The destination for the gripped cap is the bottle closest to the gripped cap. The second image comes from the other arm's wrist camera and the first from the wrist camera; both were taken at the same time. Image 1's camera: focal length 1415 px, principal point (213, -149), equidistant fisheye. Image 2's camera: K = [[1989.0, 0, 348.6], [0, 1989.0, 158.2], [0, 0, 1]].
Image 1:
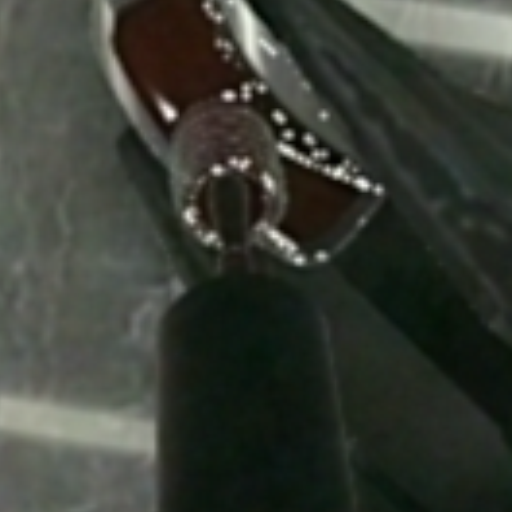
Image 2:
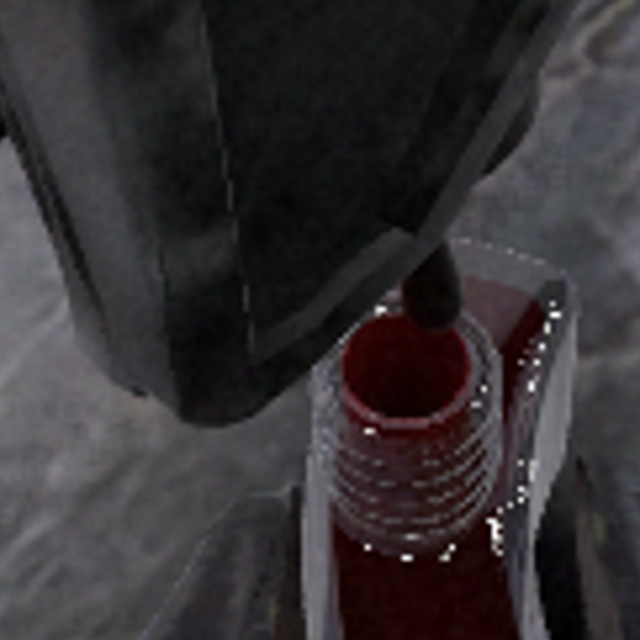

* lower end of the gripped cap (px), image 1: (227, 185)
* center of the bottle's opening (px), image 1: (230, 204)
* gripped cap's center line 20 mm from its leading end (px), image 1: (237, 306)
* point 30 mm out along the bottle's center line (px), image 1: (239, 371)
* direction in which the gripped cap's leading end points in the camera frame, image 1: [-0.04, -0.34, 0.94]
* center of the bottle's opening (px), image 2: (405, 364)
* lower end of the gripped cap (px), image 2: (434, 310)
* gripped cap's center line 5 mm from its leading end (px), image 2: (427, 270)
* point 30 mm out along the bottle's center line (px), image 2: (370, 47)
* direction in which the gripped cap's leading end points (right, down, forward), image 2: [0.13, 0.53, 0.84]
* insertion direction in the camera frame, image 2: [0.08, 0.60, 0.80]
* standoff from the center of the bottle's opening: 1.9 mm
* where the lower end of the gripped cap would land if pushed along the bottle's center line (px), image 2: (436, 326)
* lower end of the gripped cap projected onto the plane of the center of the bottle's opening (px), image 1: (226, 177)

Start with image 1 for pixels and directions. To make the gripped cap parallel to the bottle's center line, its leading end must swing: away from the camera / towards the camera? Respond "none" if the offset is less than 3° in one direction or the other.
away

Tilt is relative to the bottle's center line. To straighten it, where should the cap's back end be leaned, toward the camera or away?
It should be leaned toward the camera.

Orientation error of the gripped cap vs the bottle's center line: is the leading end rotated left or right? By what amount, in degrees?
1° left

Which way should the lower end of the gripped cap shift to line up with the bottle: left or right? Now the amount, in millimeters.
0.2 mm right

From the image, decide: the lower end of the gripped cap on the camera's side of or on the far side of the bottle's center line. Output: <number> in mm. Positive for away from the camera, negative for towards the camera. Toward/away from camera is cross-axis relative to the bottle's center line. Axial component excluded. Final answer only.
-3.2

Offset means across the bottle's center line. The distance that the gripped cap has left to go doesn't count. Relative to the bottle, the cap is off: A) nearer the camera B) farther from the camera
A
